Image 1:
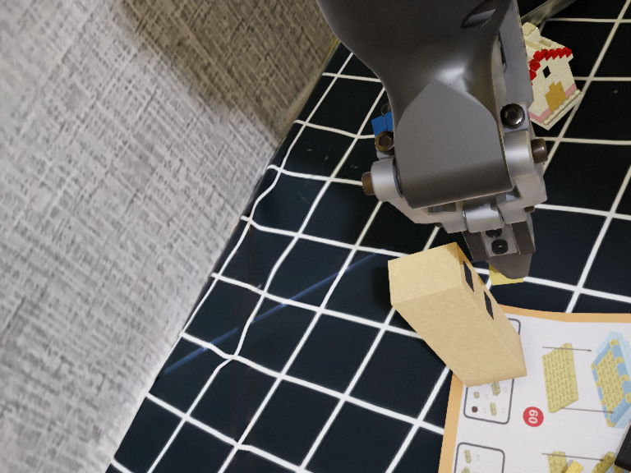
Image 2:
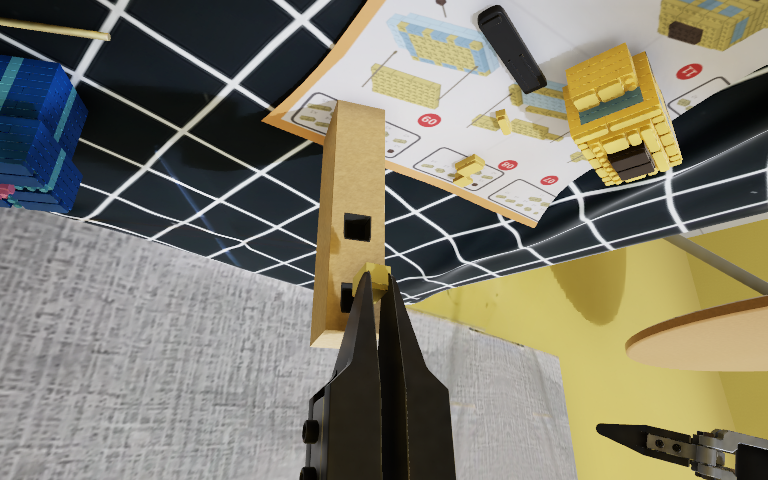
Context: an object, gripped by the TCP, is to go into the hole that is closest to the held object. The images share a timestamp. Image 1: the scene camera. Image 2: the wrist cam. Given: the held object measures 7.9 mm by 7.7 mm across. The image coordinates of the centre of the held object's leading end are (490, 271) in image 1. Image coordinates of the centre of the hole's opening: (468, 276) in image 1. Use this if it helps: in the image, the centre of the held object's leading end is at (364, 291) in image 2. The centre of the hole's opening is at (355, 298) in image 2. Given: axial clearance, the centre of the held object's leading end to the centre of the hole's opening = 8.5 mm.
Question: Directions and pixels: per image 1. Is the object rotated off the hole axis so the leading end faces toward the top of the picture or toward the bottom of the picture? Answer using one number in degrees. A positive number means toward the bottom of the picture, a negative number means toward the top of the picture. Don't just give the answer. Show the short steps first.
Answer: Leading end at (490, 271)
10 mm back along its center line: (516, 268)
If it were straight, that would be at (515, 264)
The difference has a component of 3.8 px toward the bottom of the picture
At about 2.68 px/mm, that's 3.8 / 2.68 = 1.4 mm
Its tail end leans asin(1.4 / 10) = 8° that way, so its leading end points toward the top of the picture
Answer: -8
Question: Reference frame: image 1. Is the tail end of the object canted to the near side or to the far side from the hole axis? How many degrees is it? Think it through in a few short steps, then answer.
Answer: If it were straight, the object would be seen about 79° from end-on
It's seen about 82° from end-on
Its tail end leans 82 - 79 = 3° to the far side, so its leading end points to the near side
Answer: far side, 3°
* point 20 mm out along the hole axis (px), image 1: (519, 262)
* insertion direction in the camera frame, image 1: [-0.88, 0.27, 0.38]
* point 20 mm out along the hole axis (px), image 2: (373, 279)
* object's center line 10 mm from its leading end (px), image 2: (376, 278)
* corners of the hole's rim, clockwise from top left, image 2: (342, 283), (369, 286), (368, 313), (341, 311)
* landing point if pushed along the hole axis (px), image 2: (357, 298)
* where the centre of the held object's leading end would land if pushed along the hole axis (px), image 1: (468, 277)
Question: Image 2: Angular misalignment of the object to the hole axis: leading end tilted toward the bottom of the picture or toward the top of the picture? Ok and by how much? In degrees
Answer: down, 7°
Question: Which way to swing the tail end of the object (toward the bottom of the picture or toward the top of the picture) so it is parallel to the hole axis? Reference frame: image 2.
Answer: down
